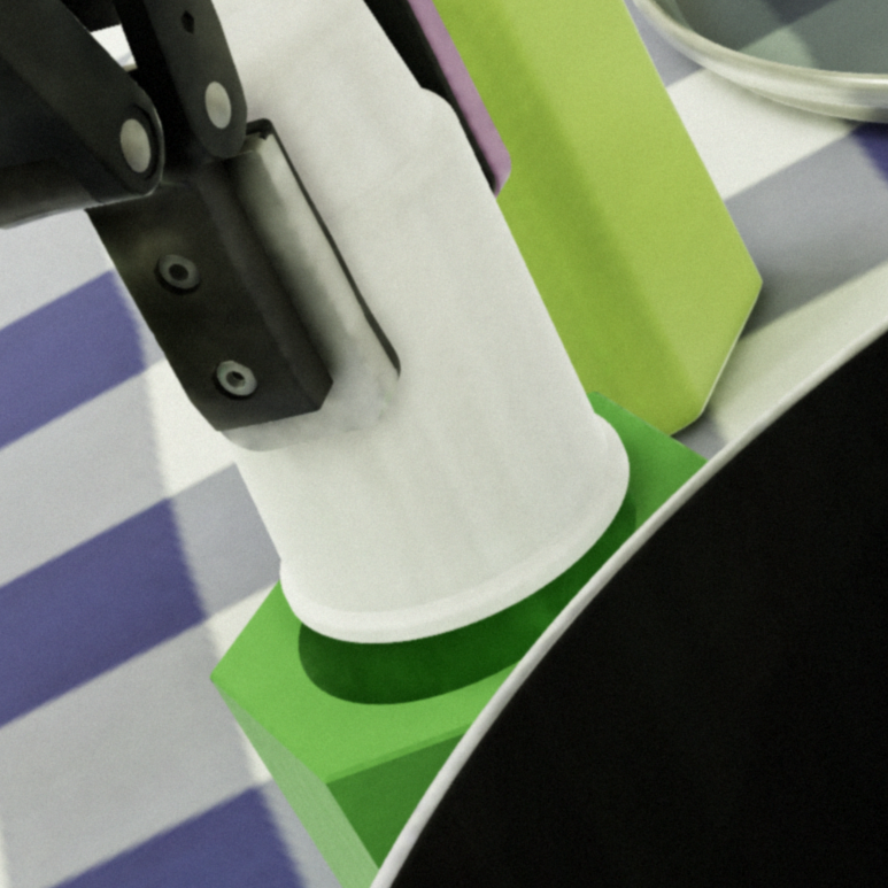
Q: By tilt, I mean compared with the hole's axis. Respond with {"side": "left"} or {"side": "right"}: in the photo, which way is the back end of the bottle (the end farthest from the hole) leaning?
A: {"side": "right"}
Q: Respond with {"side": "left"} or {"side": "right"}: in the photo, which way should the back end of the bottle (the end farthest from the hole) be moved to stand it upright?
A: {"side": "left"}
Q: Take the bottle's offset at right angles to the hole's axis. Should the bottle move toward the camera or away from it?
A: toward
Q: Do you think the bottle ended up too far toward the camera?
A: No
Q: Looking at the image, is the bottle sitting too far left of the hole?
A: No
